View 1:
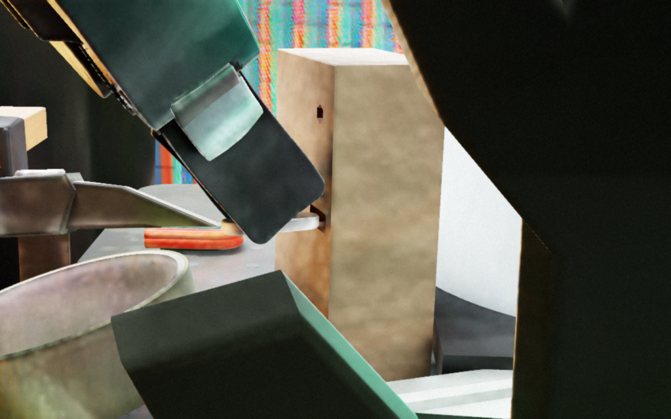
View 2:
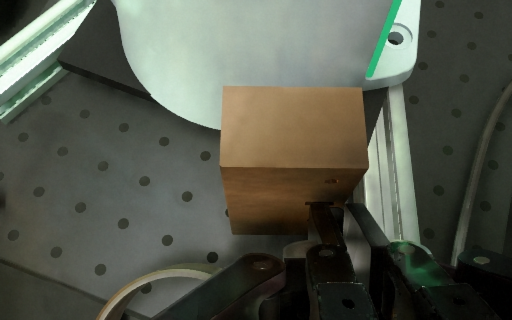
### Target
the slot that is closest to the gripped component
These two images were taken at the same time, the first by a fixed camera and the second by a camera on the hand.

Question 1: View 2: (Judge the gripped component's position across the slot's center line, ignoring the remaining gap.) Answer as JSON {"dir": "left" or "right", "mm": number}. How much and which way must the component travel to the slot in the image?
{"dir": "left", "mm": 5.2}
